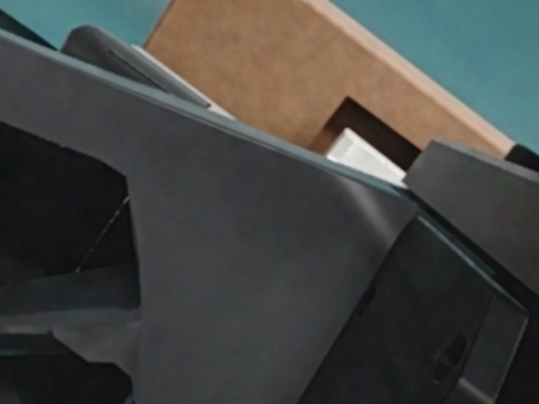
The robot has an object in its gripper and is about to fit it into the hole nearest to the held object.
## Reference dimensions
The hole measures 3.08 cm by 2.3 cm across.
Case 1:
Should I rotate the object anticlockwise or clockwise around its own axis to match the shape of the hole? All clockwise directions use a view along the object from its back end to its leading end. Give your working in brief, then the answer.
Across its leading end, its midline runs from (301, 179) to (379, 238)
Matched to the hole, that would run from (300, 180) to (380, 237)
So it's rolled about 2° clockwise
So: anticlockwise

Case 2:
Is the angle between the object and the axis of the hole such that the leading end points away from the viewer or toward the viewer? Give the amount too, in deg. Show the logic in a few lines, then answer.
Leading end at (341, 209)
10 mm back along its center line: (338, 226)
If it were straight, that would be at (337, 227)
The difference has a component of 0.9 px toward the viewer
At about 4.91 px/mm, that's 0.9 / 4.91 = 0.2 mm
Its back end leans asin(0.2 / 10) = 1° that way, so its leading end points away from the viewer
So: 1 degree away

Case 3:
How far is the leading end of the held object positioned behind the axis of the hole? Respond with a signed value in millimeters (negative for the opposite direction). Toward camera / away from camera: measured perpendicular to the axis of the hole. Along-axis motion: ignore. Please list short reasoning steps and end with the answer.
Leading end at (341, 209), hole at (345, 186)
Gap along the axis ≈ 6.0 mm
Pushed straight in, it lands at (343, 199)
Its miss has a component of 13.7 px away from the viewer
Scale that way ≈ 4.62 px/mm
Offset = 13.7 / 4.62 = 3.0 mm
So: 3.0
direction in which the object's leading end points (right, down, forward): [0.03, -0.40, 0.92]
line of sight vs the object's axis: 19 degrees
